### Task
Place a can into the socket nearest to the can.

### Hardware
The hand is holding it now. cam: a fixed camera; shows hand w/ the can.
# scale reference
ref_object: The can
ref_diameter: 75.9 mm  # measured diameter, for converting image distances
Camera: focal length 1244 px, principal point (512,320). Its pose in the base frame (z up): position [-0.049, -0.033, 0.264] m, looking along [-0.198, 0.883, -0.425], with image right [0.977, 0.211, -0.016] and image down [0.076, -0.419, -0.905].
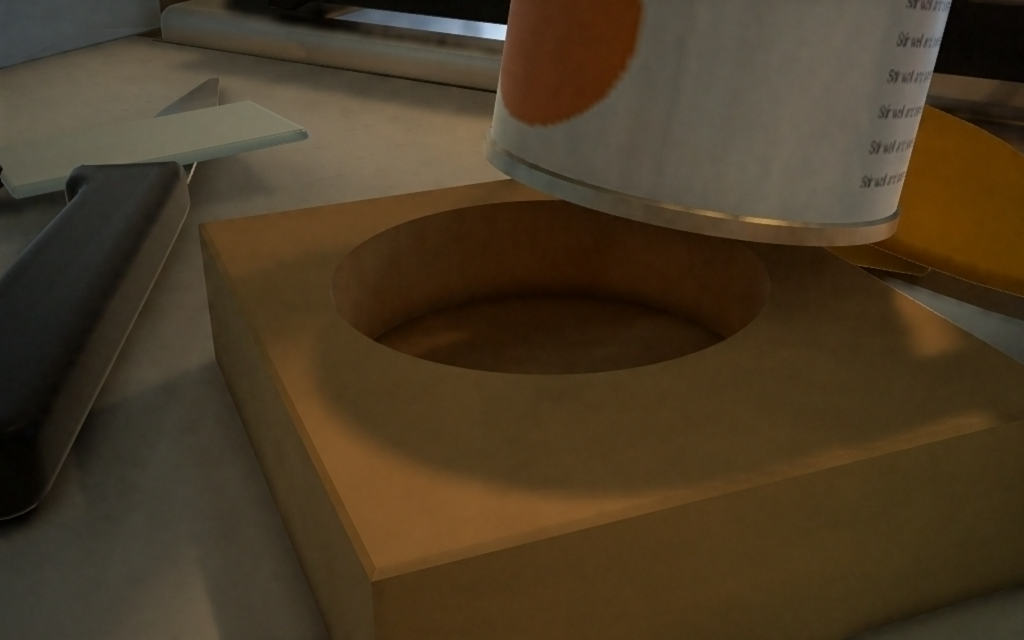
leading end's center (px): (687,182)
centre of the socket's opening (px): (548,273)
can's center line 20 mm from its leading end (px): (709,73)
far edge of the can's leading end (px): (675,143)
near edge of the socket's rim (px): (533,374)
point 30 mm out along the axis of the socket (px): (548,108)
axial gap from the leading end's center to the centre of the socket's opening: 12 mm
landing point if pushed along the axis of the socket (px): (684,240)

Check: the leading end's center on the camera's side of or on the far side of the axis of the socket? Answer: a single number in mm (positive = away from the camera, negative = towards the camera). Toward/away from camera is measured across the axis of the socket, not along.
17

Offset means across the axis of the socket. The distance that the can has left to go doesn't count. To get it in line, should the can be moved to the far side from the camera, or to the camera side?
To the camera side, 17 mm.

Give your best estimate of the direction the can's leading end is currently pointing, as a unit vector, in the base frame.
[-0.15, -0.14, -0.98]

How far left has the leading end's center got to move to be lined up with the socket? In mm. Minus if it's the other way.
25

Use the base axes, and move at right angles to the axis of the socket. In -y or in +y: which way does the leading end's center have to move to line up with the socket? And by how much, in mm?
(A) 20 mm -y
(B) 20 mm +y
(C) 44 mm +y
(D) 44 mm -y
A

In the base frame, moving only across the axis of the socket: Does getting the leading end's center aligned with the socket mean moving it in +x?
no

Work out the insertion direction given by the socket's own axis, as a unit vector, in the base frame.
[0.00, 0.00, -1.00]

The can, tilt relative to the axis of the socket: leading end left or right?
left

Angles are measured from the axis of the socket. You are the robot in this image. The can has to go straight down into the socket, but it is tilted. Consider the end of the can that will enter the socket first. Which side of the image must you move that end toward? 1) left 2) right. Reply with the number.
2

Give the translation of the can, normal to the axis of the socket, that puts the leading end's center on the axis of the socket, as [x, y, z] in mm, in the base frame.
[-22.2, -20.0, 0.0]

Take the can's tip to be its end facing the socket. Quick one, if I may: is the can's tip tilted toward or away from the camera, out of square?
Toward

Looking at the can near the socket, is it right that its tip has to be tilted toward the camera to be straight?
No
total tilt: 12°
